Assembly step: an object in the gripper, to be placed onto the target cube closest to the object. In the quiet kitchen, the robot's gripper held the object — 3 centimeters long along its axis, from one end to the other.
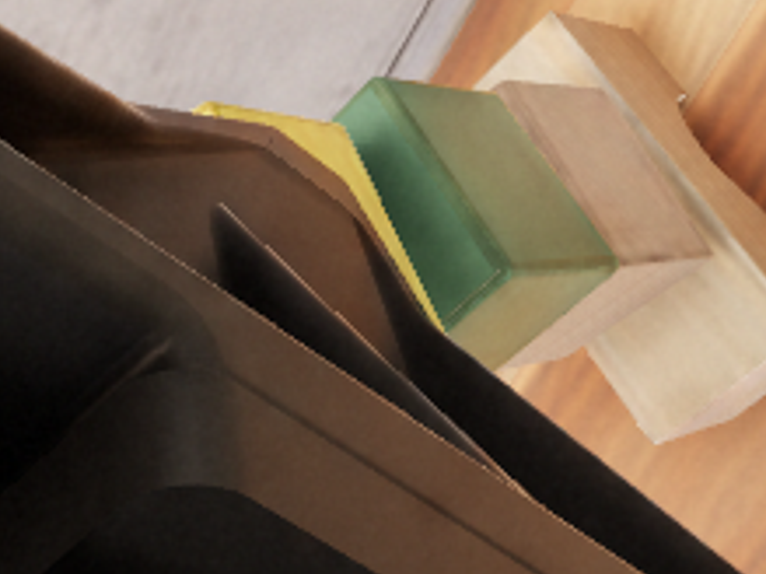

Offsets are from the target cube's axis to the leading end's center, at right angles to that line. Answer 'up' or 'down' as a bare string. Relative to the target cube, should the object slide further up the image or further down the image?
up

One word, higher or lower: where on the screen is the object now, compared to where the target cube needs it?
lower

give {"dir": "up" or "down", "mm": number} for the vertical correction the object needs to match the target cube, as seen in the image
{"dir": "up", "mm": 5}

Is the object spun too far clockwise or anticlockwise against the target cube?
clockwise

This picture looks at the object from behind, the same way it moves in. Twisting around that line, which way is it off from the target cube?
Clockwise.

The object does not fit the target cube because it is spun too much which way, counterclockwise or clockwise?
clockwise

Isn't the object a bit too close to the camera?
No

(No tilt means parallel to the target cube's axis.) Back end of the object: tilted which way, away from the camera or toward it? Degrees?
Toward the camera, 12°

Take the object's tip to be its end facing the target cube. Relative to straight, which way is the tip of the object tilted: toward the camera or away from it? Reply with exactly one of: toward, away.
away
